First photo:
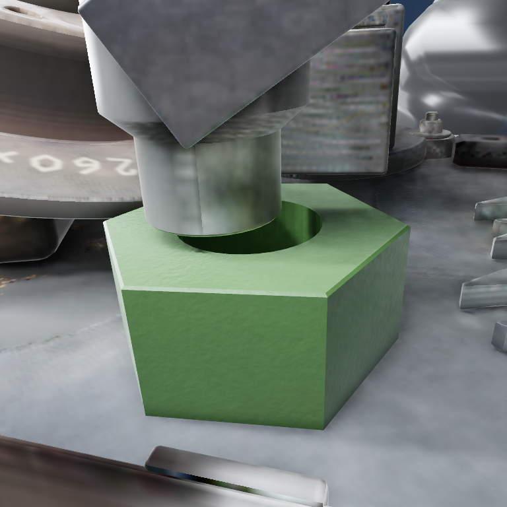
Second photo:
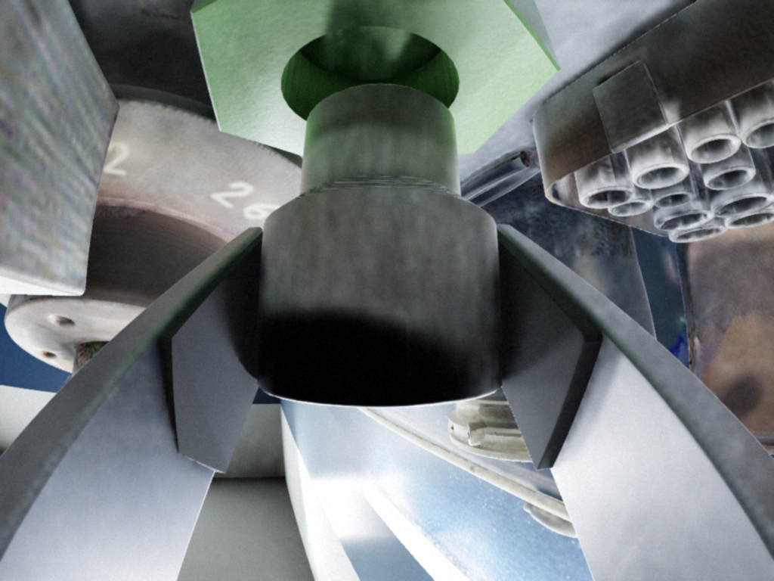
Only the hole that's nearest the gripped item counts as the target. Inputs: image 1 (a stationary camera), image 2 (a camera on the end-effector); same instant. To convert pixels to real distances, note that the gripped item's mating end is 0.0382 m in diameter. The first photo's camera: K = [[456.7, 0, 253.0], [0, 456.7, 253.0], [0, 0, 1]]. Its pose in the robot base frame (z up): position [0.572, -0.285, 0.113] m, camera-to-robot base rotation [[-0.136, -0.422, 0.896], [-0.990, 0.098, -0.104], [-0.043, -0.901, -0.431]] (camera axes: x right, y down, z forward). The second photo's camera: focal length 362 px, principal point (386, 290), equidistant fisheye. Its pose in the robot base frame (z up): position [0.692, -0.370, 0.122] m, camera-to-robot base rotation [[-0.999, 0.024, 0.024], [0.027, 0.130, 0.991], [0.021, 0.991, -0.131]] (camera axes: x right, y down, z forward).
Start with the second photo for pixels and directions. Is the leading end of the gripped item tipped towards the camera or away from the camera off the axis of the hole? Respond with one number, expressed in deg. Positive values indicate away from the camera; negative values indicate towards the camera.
0

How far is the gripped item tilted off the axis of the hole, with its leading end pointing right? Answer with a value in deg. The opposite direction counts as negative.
+1

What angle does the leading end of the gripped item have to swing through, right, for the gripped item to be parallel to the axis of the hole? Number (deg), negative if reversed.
-1

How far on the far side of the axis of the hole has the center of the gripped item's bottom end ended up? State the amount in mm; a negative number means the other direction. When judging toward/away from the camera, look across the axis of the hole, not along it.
+10
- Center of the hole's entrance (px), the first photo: (248, 222)
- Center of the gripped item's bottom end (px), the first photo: (214, 212)
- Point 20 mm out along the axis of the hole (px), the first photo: (245, 155)
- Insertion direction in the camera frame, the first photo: [0.04, 0.90, 0.43]
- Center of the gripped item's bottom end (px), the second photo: (380, 128)
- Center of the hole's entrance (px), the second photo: (370, 90)
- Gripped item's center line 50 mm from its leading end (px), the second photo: (379, 324)
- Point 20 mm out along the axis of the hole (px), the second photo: (370, 160)
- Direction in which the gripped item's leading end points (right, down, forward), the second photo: [0.00, -0.99, 0.14]
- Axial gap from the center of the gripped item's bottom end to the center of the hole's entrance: 5 mm
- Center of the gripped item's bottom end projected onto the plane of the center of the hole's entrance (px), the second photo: (380, 113)
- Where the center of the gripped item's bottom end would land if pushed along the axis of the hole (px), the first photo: (215, 228)

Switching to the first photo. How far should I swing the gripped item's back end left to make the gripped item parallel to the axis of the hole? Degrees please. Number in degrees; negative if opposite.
0

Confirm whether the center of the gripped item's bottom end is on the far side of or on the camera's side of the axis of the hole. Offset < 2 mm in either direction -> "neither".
Camera's side
